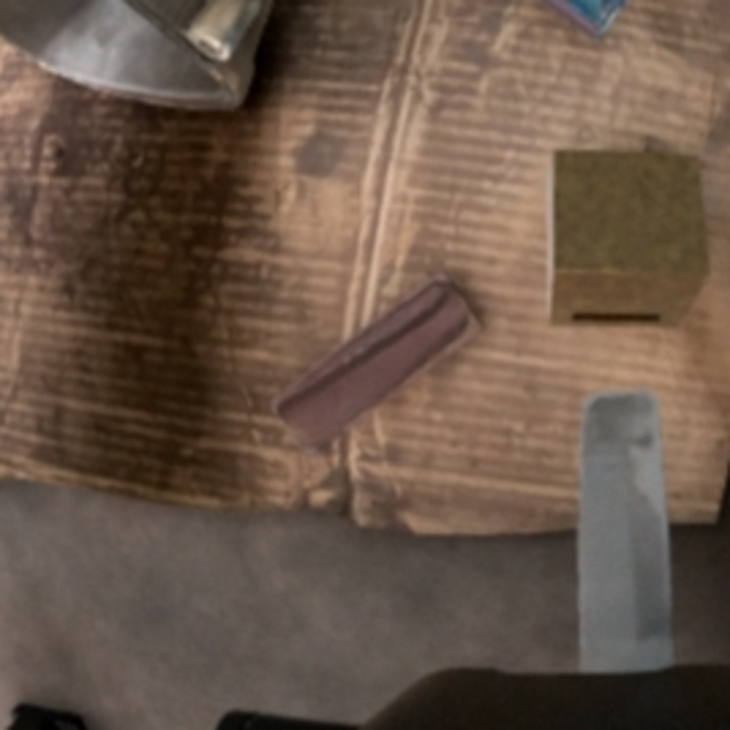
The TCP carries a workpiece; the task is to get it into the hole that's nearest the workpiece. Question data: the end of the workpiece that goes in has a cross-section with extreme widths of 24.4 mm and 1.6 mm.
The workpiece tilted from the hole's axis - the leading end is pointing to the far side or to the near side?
Far side
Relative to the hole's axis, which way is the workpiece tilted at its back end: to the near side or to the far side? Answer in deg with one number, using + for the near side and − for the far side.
5
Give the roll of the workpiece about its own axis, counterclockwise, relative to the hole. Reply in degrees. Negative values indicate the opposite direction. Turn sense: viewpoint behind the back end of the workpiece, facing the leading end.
13
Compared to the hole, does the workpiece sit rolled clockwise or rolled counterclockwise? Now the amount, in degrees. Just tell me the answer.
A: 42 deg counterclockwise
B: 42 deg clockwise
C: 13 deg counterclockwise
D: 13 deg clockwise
C
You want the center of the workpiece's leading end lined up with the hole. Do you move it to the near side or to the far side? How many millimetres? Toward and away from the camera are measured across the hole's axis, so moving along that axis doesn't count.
Hard to tell from this view: somewhere between 6.0 mm to the far side and 17.0 mm to the far side. I'd look again from closer, or from another side.
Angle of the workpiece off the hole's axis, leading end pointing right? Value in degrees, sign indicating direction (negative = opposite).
0
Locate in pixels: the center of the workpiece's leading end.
(620, 391)
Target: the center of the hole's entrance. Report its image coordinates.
(617, 317)
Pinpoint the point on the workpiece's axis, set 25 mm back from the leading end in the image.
(623, 472)
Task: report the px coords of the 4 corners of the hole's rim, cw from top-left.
(572, 312), (664, 314), (659, 322), (570, 320)
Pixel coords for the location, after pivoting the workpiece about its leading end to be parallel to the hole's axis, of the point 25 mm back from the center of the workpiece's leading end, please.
(623, 473)
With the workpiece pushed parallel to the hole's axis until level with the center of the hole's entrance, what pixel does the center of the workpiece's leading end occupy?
(617, 306)
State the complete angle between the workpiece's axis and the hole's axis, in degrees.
5 deg
